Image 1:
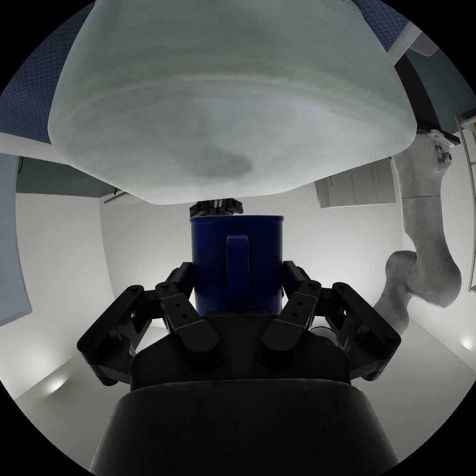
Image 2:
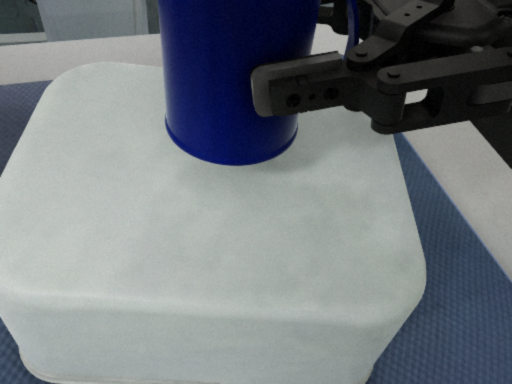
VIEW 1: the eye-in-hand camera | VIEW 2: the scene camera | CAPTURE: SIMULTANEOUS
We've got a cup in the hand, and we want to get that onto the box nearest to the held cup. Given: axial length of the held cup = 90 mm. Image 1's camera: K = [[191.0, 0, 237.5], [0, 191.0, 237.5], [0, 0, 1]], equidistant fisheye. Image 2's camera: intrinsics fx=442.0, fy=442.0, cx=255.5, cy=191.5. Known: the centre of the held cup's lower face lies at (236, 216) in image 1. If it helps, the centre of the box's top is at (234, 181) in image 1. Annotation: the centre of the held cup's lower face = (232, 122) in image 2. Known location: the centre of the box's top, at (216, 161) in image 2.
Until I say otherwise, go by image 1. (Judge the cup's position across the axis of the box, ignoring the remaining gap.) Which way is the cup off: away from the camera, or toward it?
toward
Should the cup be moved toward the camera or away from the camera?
away from the camera
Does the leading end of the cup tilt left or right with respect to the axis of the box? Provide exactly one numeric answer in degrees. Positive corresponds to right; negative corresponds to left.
5
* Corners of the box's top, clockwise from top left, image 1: (18, 144), (430, 147), (277, 195), (157, 206)
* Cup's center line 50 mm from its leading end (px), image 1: (237, 278)
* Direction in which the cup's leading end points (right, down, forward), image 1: [-0.01, -1.00, -0.10]
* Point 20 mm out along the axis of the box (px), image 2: (218, 137)
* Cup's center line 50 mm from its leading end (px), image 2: (237, 37)
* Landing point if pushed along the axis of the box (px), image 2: (228, 159)
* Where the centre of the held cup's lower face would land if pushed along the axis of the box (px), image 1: (232, 179)
